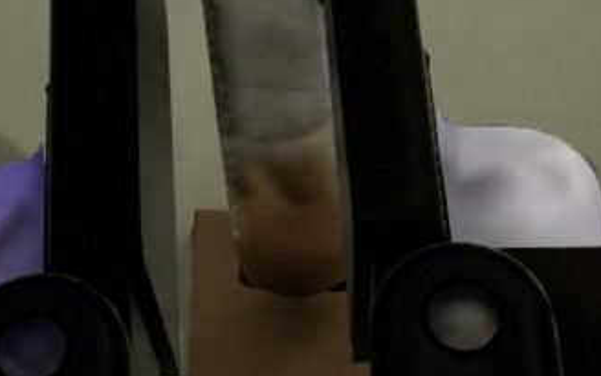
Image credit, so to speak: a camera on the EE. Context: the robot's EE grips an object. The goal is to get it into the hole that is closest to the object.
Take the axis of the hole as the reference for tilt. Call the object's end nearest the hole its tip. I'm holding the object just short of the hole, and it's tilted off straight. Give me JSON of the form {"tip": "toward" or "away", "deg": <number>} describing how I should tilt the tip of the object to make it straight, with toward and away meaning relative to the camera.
{"tip": "toward", "deg": 14}

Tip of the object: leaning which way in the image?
Right

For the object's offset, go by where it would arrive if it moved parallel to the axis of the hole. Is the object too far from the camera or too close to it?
Too close to the camera, by 5 mm.

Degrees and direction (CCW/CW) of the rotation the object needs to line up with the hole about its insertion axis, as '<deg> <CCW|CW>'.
5 CW

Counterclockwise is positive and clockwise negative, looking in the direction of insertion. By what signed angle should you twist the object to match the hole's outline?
-5°
